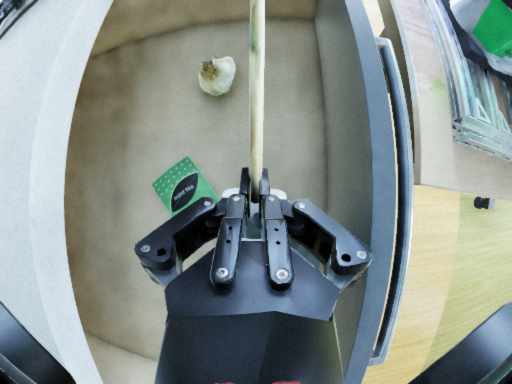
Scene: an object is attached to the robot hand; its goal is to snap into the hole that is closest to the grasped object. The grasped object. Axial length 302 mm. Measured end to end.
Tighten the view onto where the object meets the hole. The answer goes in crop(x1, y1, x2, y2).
crop(150, 80, 340, 270)
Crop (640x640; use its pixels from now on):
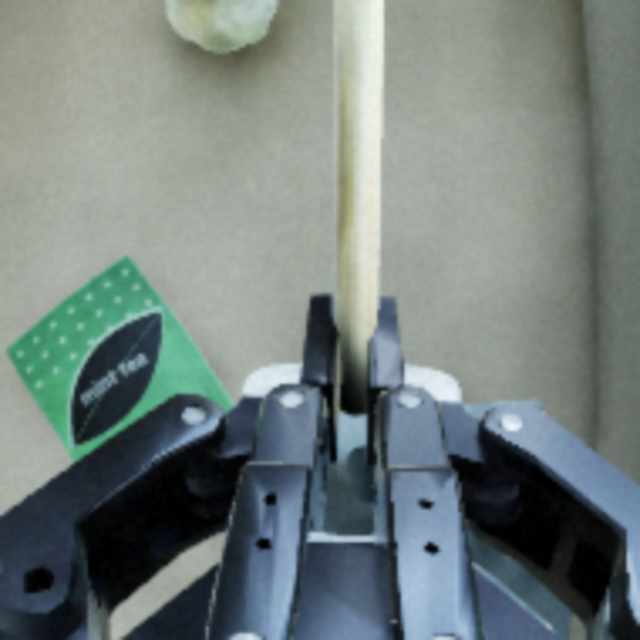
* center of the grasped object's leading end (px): [354, 404]
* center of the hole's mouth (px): [368, 472]
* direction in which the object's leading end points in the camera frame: [-0.01, 0.95, 0.32]
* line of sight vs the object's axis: 69.0°
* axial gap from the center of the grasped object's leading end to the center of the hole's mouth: 19.7 mm
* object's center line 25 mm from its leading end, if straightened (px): [348, 305]
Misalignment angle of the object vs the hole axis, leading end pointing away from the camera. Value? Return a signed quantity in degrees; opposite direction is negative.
-7.9
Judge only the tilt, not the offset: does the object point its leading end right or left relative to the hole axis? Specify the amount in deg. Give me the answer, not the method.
3.8° left
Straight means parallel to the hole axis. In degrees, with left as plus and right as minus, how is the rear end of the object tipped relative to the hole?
-3.8°
